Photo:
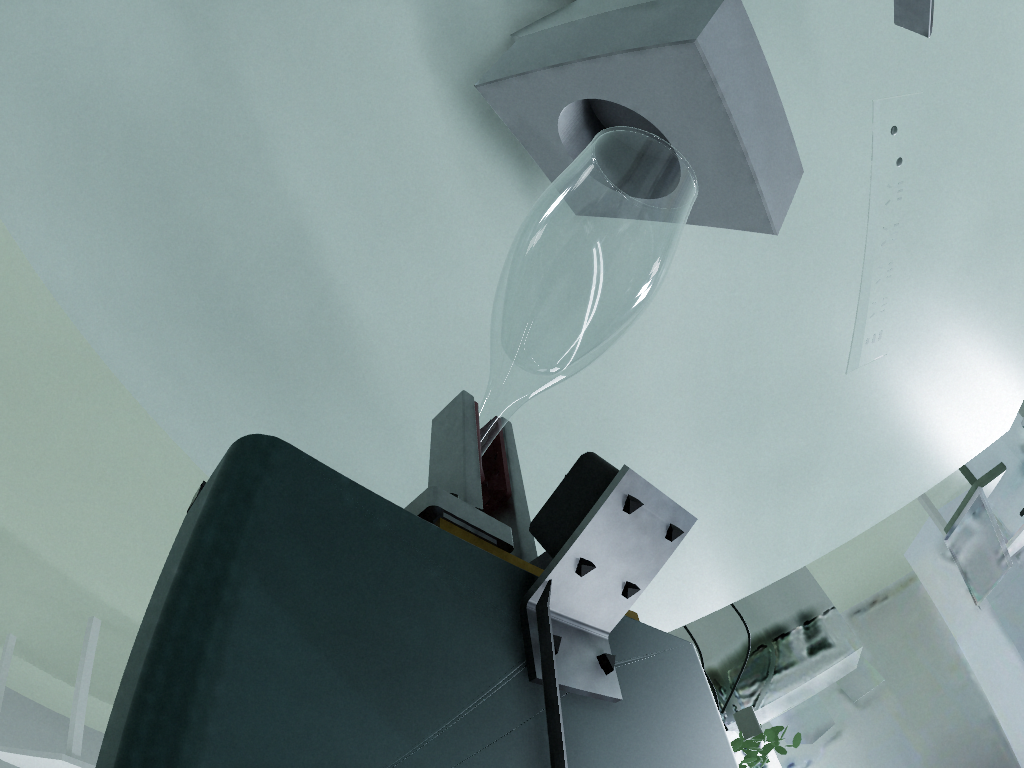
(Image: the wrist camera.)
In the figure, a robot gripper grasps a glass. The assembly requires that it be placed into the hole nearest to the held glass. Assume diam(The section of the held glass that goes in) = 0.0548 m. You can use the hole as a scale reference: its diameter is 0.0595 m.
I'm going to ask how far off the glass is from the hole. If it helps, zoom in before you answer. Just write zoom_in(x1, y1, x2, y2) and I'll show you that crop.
zoom_in(370, 80, 810, 520)
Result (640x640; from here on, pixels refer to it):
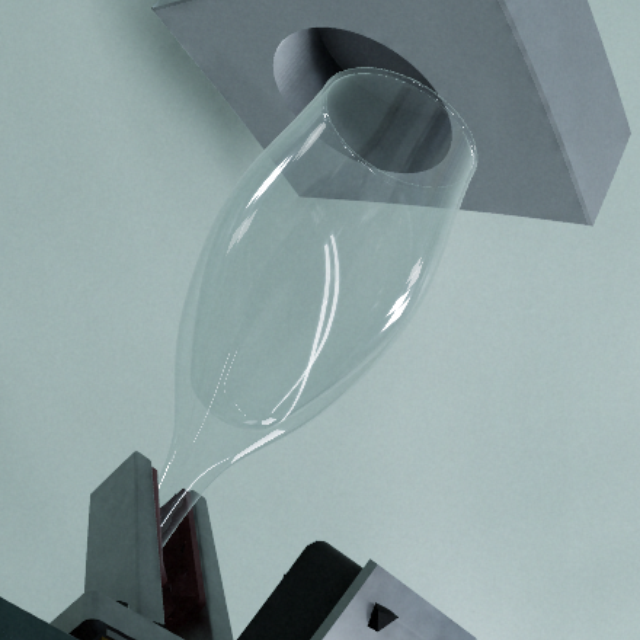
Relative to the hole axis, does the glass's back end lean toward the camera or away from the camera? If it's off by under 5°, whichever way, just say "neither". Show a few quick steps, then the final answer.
If it were straight, the glass would be seen about 54° from end-on
It's seen about 54° from end-on
Its back end leans 54 - 54 = 0°
=> neither
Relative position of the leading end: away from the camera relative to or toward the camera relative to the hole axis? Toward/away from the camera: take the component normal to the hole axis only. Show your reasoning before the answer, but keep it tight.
Leading end at (398,130), hole at (360,104)
Gap along the axis ≈ 6.4 mm
Pushed straight in, it lands at (408,116)
Its miss has a component of 16.3 px toward the camera
Scale that way ≈ 1.96 px/mm
Offset = 16.3 / 1.96 = 8.3 mm
=> toward
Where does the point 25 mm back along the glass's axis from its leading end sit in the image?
(360,192)
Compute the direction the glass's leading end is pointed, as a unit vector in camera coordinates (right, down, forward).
[0.52, -0.84, 0.16]
